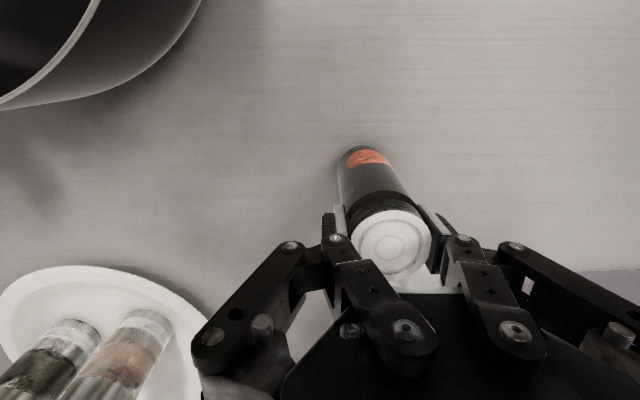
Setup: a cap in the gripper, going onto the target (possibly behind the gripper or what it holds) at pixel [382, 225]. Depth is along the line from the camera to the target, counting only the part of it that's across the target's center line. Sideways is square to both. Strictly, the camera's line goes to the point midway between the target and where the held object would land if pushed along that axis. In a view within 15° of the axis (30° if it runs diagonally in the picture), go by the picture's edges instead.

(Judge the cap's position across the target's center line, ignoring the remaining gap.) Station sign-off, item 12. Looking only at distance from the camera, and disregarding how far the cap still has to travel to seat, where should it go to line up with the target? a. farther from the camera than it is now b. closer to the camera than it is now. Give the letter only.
b
